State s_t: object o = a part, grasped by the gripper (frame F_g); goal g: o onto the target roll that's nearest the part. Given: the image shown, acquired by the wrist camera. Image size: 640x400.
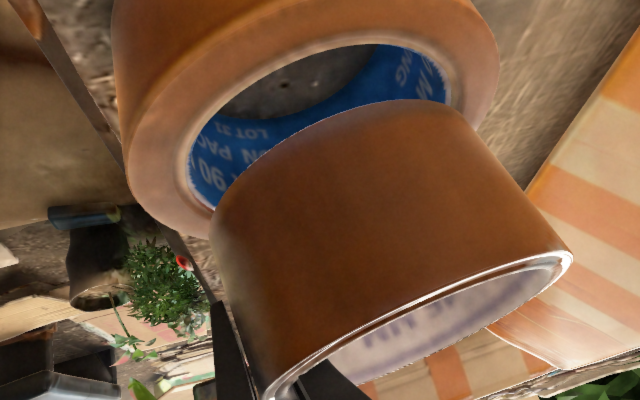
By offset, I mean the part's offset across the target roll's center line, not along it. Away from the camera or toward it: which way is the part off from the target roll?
away

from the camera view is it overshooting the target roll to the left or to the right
to the right

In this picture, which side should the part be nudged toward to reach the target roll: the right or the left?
It should be nudged toward the left.

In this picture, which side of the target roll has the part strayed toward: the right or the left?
It has strayed toward the right.

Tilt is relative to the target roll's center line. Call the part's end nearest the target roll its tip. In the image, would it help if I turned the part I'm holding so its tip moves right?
Yes
